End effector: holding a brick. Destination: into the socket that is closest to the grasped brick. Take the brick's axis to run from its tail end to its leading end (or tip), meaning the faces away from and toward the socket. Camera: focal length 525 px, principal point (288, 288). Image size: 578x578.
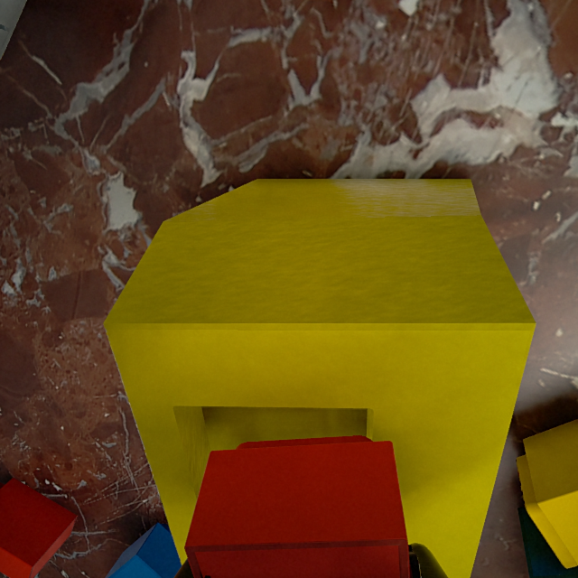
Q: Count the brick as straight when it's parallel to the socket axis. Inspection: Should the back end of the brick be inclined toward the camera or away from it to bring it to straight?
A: The back end should be inclined 7° away from the camera.

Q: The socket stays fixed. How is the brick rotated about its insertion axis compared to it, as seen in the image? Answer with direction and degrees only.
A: counterclockwise 5 degrees

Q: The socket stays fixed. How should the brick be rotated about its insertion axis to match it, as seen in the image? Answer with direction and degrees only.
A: clockwise 5 degrees

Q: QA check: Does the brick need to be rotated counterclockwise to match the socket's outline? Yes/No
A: No

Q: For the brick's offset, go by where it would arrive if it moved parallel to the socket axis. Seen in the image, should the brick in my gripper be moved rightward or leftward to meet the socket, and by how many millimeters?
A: Leftward, 7.3 mm

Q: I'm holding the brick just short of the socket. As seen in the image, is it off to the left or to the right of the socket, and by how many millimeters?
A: To the right, 7.3 mm
